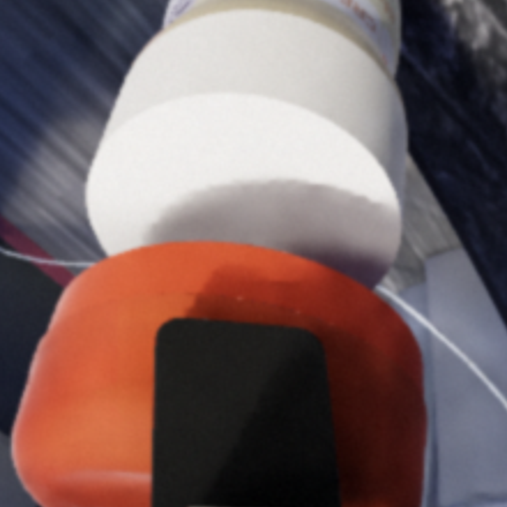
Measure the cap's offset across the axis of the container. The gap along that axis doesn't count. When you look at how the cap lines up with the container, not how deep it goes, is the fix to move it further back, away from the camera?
No
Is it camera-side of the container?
No.
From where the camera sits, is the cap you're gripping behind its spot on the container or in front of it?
Behind
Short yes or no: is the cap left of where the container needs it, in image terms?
No
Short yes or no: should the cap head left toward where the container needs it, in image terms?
Yes
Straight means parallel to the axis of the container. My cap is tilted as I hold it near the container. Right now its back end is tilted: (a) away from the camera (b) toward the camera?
a
